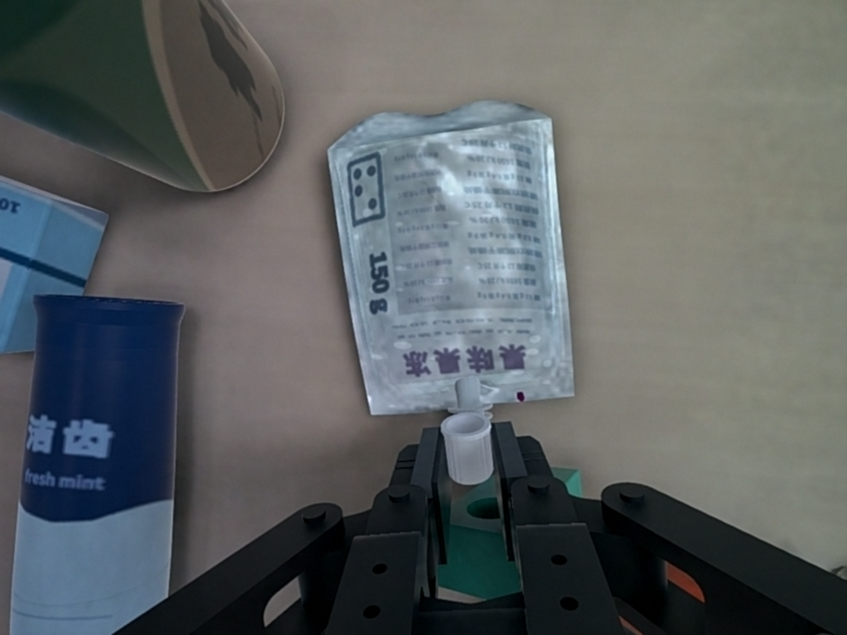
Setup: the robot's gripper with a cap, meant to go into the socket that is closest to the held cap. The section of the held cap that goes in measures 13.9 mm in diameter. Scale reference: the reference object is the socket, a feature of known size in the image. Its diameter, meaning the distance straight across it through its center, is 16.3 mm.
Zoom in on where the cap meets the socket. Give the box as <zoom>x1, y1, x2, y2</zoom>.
<zoom>390, 370, 560, 540</zoom>
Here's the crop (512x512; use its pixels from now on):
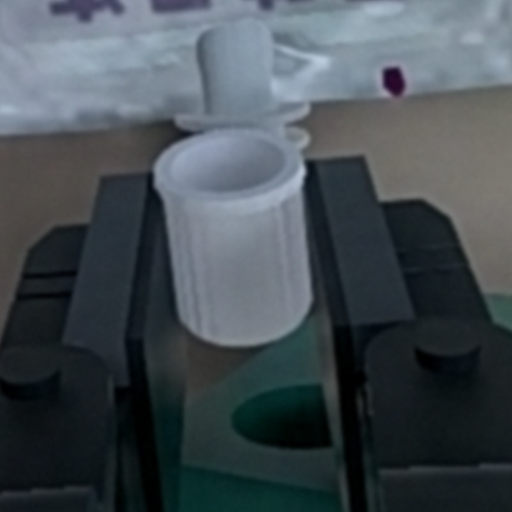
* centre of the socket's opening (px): [309, 415]
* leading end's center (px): [245, 312]
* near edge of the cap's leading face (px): [248, 353]
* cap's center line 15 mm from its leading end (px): [230, 181]
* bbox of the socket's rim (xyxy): [230, 383, 391, 450]
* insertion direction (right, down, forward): [0.11, 0.99, 0.00]
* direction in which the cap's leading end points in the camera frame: [0.12, 0.96, 0.25]
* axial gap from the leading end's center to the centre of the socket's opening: 11.0 mm
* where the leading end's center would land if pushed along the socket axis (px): [256, 419]
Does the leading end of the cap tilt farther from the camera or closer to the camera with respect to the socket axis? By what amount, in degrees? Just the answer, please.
farther, 15°
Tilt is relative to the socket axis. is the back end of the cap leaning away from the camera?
no
